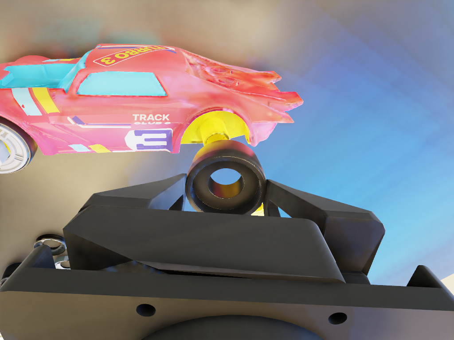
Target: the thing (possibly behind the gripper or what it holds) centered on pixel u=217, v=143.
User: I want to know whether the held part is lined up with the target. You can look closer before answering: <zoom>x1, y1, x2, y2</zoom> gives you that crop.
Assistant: <zoom>180, 110, 280, 210</zoom>
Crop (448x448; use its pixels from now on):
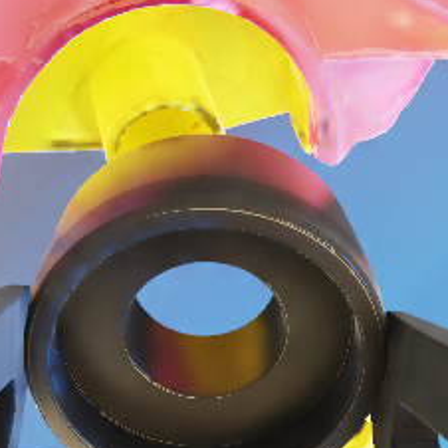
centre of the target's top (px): (167,153)
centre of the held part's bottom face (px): (204,272)
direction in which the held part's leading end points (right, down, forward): [-0.01, -0.51, 0.86]
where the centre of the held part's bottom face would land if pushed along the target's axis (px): (167,152)
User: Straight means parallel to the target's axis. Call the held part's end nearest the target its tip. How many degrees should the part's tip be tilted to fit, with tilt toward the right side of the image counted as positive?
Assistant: -8°
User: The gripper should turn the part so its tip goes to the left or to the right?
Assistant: So the tip goes to the left.
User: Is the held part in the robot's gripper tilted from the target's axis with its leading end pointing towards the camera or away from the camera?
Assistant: away
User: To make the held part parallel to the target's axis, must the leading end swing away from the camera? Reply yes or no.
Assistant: no
